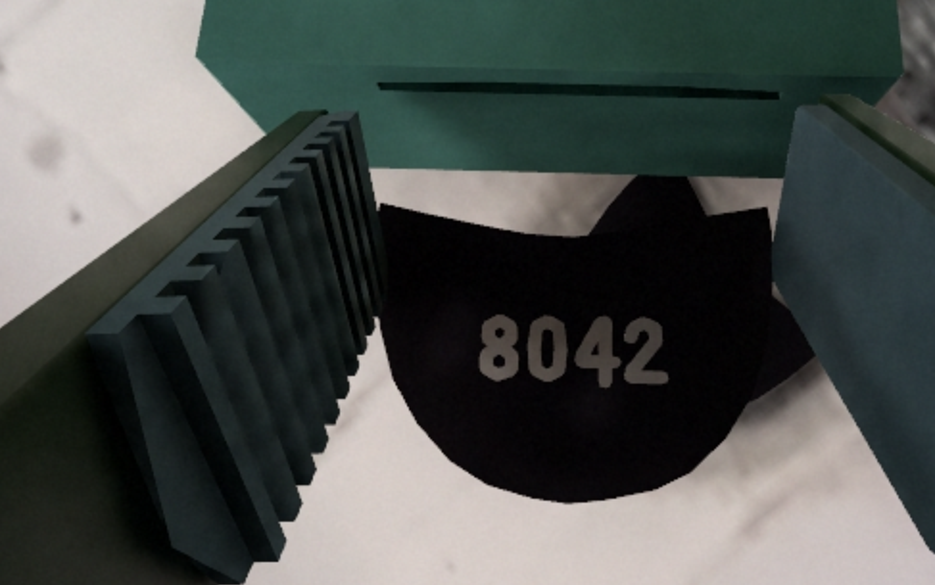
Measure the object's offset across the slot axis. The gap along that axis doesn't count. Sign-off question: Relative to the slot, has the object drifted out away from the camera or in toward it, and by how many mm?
Out away from the camera, 4 mm

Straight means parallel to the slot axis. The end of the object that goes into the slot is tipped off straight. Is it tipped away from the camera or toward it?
toward

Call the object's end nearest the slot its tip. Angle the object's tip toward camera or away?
away

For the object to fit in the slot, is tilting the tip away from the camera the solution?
Yes
